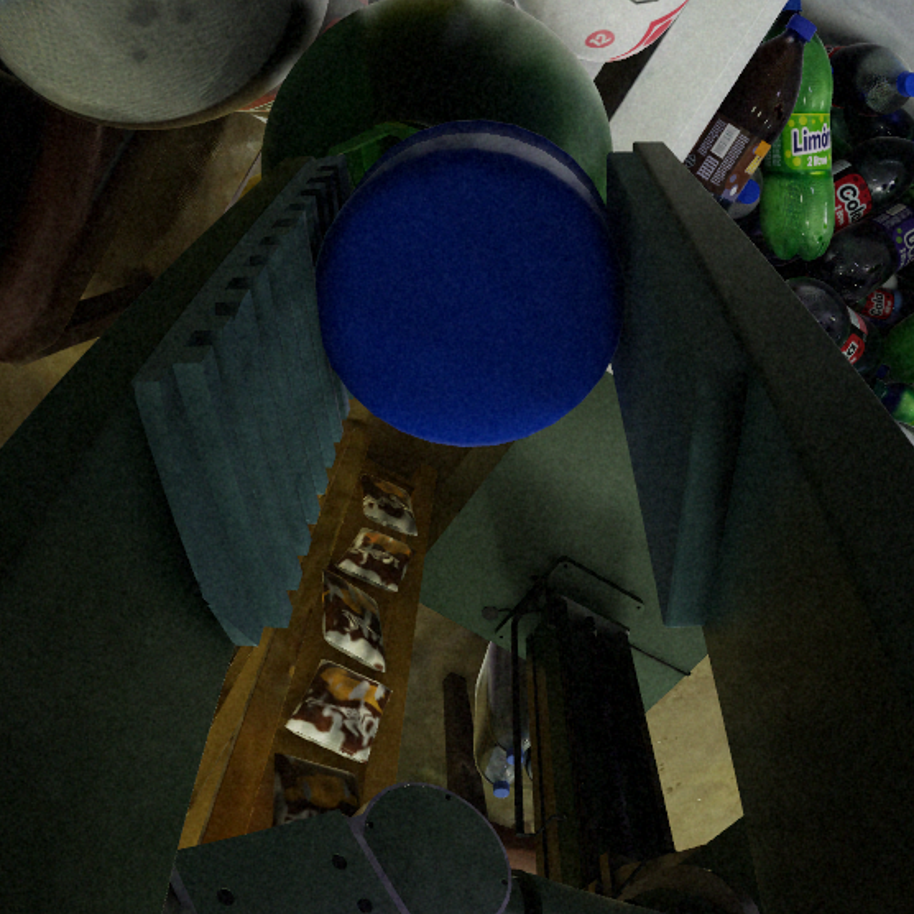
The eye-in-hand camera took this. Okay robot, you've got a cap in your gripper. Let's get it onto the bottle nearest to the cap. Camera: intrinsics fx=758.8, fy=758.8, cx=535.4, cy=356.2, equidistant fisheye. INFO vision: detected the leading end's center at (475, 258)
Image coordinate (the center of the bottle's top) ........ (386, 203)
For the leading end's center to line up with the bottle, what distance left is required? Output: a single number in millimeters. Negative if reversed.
15
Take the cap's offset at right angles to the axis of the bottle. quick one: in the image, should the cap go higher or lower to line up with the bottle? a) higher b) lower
a
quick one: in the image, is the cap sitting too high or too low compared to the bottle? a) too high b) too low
b
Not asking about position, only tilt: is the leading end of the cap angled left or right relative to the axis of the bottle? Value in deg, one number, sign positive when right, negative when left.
1
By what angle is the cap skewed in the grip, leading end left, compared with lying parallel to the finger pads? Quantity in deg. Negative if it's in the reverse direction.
0
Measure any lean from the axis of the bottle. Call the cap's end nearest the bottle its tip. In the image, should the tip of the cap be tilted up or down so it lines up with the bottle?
down
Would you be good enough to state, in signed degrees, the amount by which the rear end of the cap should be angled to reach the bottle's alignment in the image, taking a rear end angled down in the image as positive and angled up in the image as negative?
-5°
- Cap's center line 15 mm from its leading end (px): (468, 300)
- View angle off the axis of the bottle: 11 degrees
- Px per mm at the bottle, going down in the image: 6.3
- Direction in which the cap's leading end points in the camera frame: [-0.03, -0.39, 0.92]
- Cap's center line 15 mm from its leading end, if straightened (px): (469, 288)
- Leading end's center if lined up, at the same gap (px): (341, 239)
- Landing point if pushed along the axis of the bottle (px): (484, 217)
